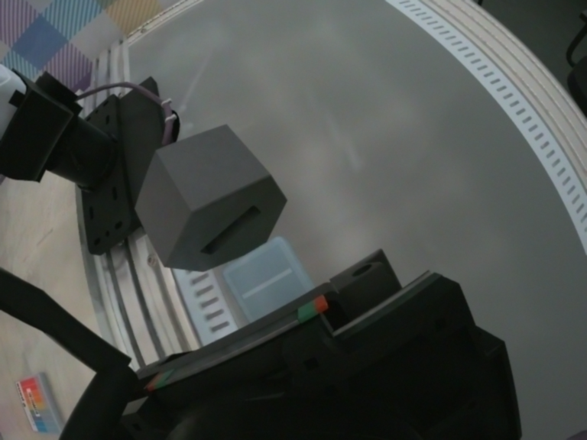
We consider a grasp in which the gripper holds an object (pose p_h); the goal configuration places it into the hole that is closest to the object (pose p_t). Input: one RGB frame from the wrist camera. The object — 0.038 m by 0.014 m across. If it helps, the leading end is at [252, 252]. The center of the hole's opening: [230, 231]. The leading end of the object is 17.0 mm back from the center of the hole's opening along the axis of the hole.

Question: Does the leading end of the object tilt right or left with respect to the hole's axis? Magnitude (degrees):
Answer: 8° right
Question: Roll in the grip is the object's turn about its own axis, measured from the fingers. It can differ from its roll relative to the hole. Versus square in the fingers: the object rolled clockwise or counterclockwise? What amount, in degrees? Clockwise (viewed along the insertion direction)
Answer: 1° clockwise
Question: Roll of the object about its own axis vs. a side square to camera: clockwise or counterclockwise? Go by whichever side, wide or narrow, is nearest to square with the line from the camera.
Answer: Counterclockwise
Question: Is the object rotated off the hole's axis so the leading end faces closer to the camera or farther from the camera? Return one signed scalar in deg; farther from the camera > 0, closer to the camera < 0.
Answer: -8
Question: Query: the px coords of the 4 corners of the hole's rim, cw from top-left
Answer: [198, 251], [253, 204], [261, 212], [211, 255]
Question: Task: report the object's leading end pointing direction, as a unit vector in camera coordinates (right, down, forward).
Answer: [-0.50, -0.85, 0.18]
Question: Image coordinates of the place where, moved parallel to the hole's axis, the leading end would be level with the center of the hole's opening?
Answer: [234, 228]
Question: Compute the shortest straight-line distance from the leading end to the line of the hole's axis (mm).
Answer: 2.4
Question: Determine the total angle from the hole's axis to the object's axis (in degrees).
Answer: 11
